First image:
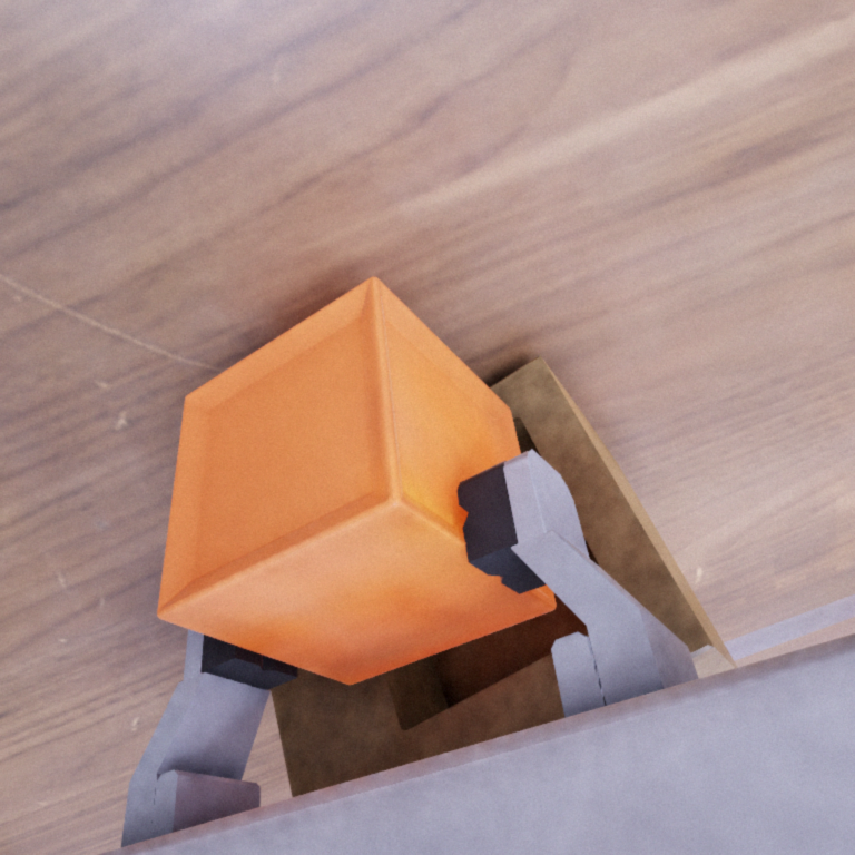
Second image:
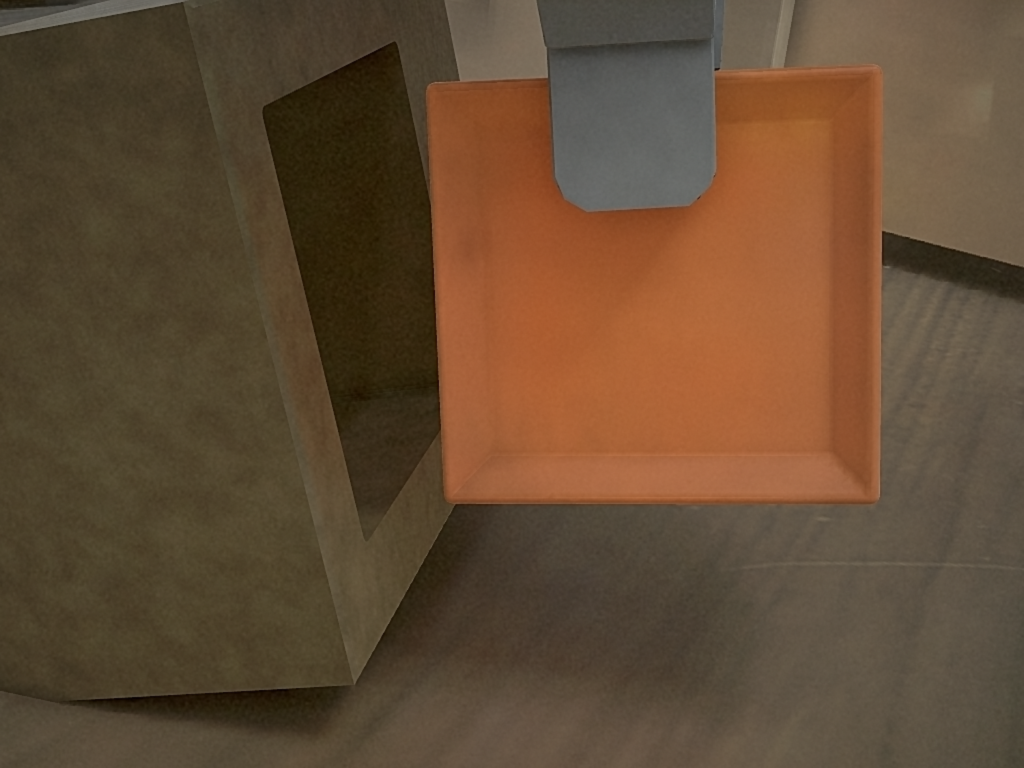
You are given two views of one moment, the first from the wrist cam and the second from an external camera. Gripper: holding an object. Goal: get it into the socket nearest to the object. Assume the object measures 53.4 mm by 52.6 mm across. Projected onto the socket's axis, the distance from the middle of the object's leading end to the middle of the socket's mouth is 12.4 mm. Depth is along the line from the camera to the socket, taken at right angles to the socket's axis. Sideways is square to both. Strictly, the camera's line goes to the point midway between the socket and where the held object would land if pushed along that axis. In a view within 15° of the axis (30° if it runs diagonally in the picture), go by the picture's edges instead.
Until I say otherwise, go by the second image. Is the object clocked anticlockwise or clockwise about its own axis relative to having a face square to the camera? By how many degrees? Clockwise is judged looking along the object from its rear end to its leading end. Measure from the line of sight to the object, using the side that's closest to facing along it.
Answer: 5.6° anticlockwise

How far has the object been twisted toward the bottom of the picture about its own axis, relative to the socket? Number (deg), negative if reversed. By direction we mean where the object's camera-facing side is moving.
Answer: -10.3

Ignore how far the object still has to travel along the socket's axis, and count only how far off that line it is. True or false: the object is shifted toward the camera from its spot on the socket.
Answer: False

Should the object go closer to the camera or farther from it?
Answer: Closer

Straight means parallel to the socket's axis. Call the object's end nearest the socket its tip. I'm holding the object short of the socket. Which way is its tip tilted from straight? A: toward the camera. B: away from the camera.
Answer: A

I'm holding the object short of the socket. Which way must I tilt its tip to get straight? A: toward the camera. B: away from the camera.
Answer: B

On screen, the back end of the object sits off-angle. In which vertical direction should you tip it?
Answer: Up

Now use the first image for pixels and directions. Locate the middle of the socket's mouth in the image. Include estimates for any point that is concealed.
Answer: x=464, y=564

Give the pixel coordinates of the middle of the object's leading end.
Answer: x=433, y=542

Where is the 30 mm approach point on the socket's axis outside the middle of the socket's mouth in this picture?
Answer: x=402, y=527

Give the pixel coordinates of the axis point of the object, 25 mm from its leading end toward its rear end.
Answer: x=367, y=500

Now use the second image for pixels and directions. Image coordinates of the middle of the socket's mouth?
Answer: x=382, y=271

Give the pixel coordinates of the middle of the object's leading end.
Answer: x=470, y=277

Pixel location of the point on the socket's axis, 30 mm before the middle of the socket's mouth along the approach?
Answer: x=587, y=244

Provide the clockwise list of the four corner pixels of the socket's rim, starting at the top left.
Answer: x=260, y=107, x=396, y=40, x=468, y=387, x=365, y=545

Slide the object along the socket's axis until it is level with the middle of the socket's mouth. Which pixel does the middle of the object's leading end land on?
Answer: x=388, y=287

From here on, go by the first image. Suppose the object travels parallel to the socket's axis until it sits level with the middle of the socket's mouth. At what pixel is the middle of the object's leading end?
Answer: x=457, y=557

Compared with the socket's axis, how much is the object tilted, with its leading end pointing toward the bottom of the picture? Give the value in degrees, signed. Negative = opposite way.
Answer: 0.7

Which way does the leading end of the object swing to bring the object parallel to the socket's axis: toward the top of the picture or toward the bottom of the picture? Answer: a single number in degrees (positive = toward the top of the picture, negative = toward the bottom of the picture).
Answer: 0.7

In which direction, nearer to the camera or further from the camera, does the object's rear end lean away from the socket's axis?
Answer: further

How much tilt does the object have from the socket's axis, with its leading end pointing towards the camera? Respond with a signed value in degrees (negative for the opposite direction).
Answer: 8.0
